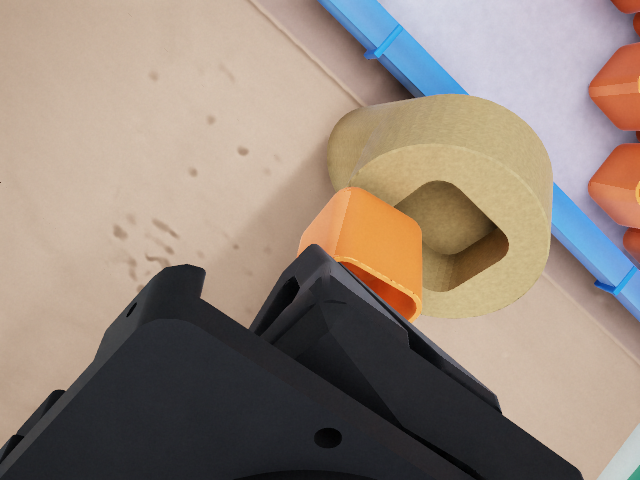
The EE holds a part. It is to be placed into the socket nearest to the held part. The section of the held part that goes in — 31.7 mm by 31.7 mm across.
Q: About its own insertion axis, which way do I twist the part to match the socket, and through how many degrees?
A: Clockwise, through 9 degrees.
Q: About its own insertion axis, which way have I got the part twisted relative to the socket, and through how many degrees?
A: Counterclockwise, through 9 degrees.
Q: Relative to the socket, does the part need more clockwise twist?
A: Yes.
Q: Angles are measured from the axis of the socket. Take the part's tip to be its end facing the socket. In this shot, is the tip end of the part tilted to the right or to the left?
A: It's tilted to the left.
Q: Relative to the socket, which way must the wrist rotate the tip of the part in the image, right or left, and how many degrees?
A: Right, 9 degrees
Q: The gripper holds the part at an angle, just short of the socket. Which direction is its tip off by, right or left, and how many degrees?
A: Left, 9 degrees
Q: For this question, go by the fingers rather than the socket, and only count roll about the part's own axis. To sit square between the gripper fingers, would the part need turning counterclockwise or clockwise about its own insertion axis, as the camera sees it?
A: Clockwise
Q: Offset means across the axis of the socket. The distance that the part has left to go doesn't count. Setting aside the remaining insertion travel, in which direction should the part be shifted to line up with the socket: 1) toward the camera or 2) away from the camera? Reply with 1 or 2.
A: 1
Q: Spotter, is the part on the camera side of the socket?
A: No
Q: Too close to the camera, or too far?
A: Too far.
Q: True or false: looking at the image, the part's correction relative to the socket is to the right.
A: True
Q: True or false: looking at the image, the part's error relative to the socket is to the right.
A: False
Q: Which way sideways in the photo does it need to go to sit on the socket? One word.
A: right
